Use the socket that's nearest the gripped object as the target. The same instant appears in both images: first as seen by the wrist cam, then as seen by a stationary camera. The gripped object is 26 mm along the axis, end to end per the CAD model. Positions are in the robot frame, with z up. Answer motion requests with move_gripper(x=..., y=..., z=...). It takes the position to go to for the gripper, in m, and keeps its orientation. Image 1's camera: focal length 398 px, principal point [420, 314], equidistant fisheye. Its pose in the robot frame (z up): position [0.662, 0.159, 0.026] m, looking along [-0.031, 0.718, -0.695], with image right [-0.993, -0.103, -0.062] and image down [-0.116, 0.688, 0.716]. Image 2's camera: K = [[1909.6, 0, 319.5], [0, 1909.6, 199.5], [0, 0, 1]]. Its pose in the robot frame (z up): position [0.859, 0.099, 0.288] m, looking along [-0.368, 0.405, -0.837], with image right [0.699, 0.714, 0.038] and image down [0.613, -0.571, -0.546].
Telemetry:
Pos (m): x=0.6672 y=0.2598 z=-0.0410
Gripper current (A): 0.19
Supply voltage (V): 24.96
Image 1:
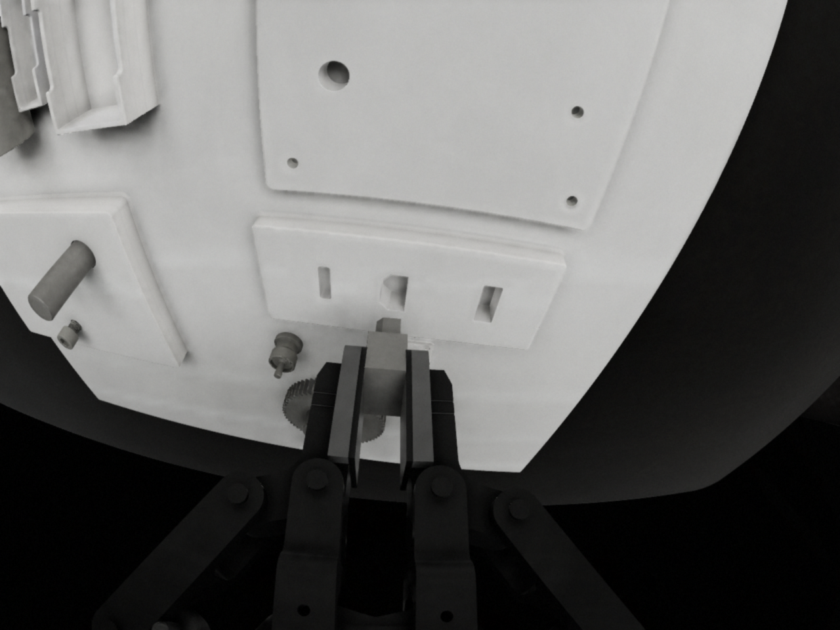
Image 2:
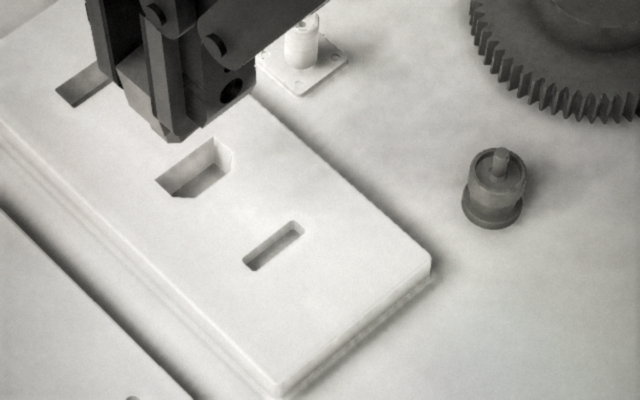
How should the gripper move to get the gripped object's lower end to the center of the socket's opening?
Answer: move_gripper(x=0.6676, y=0.2616, z=-0.0645)
